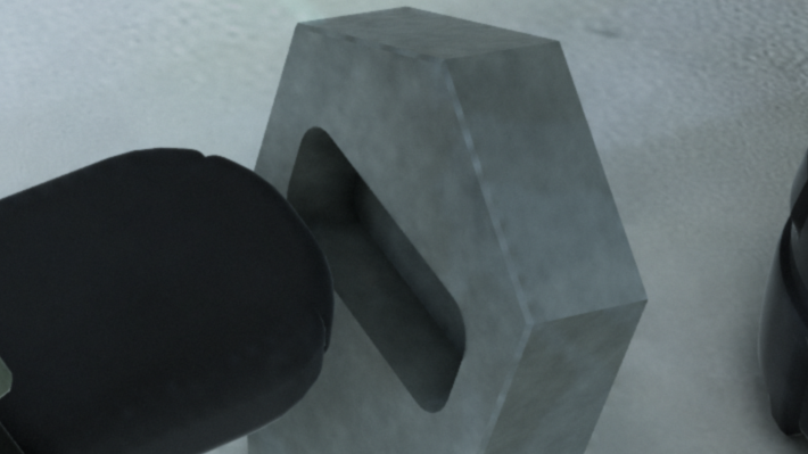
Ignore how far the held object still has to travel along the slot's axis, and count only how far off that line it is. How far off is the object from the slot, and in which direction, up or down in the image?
4.7 mm up
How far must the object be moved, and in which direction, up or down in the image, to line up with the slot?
4.7 mm down
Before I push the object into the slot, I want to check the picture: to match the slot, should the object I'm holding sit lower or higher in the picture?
lower
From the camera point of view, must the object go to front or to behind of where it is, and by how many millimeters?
To behind, 4.4 mm
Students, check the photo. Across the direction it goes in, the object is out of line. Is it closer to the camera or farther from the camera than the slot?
Closer
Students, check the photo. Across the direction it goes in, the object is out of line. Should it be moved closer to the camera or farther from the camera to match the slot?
Farther
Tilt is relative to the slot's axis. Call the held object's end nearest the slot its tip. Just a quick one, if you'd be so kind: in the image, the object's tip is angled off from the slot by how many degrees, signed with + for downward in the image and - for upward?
-10°
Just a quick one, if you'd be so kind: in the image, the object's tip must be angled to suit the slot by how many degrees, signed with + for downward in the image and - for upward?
+10°
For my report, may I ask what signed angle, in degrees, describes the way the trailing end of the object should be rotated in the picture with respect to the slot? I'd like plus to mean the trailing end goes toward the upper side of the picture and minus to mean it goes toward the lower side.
+10°
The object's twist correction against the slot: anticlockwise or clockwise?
The twist correction is anticlockwise.
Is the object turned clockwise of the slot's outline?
Yes.
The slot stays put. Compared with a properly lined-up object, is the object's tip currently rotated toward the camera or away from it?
The tip is rotated 8° toward the camera.
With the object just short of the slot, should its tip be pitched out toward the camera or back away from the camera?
Back away from the camera
